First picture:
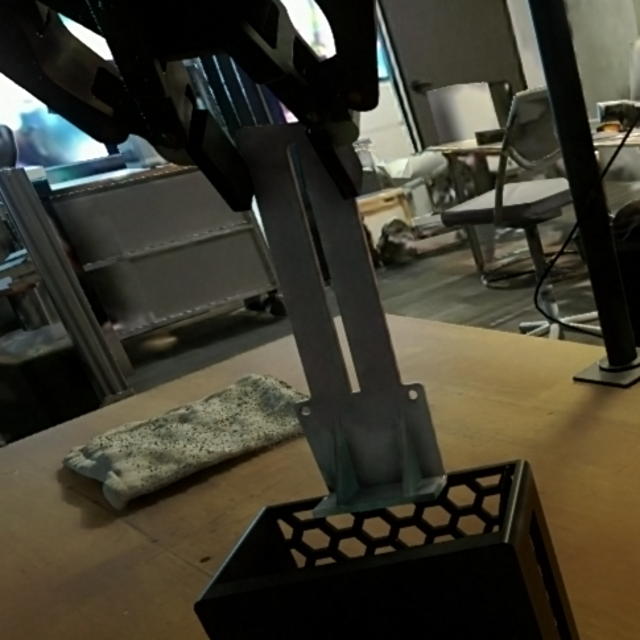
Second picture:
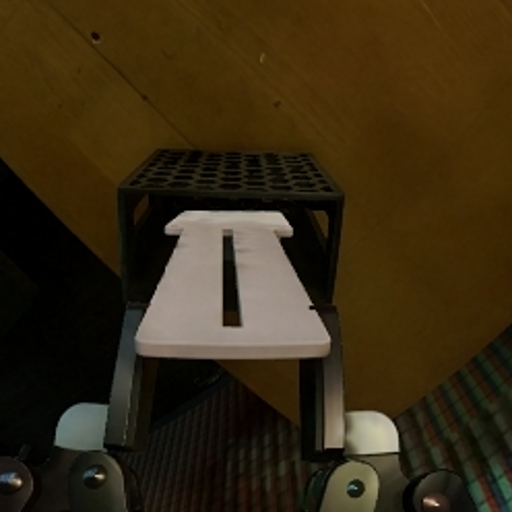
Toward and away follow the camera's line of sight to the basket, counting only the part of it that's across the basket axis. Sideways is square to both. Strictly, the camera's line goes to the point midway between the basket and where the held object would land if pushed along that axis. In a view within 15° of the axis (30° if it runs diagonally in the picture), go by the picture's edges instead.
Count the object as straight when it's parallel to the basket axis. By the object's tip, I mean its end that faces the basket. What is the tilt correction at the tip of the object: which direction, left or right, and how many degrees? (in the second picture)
Right, 2.1°
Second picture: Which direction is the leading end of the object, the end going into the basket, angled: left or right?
left
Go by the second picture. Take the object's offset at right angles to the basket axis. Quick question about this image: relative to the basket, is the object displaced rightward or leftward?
It's displaced rightward.
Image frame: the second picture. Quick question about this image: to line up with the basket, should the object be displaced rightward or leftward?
It should be displaced leftward.
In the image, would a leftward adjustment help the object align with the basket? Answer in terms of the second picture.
Yes
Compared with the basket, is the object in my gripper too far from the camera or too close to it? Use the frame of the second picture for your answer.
It's too close to the camera.
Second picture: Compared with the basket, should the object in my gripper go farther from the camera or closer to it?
It should go farther from the camera.
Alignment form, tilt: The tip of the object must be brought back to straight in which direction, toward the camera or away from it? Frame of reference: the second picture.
The tip must be brought back 9.8° toward the camera.
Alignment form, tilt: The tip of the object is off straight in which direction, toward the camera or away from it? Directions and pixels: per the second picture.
The tip is off straight by 9.8° away from the camera.
